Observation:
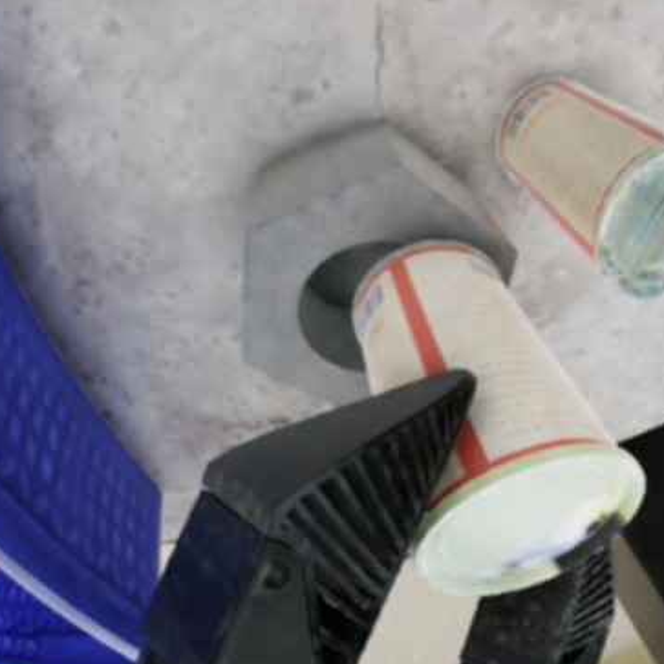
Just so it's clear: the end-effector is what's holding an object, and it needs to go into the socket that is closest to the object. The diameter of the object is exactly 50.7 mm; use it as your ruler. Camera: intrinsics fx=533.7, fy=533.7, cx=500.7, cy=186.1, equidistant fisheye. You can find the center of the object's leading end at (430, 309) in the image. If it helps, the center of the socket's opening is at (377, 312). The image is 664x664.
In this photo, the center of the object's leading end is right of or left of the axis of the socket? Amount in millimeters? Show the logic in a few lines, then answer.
Leading end at (430, 309), socket at (377, 312)
Gap along the axis ≈ 4.3 mm
Pushed straight in, it lands at (427, 301)
Its miss has a component of 50.7 px right
Scale that way ≈ 3.02 px/mm
Offset = 50.7 / 3.02 = 16.8 mm
Answer: 16.8 mm right
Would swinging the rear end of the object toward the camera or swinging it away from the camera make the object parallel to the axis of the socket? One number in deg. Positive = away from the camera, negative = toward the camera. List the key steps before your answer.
Leading end at (430, 309)
50 mm back along its center line: (477, 415)
If it were straight, that would be at (474, 419)
The difference has a component of 2.4 px toward the camera
At about 2.51 px/mm, that's 2.4 / 2.51 = 1.0 mm
Its rear end leans asin(1.0 / 50) = 1° that way, so its leading end points away from the camera
Answer: 1
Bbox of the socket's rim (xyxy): [296, 241, 455, 372]
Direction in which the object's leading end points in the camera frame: [-0.34, -0.35, 0.87]
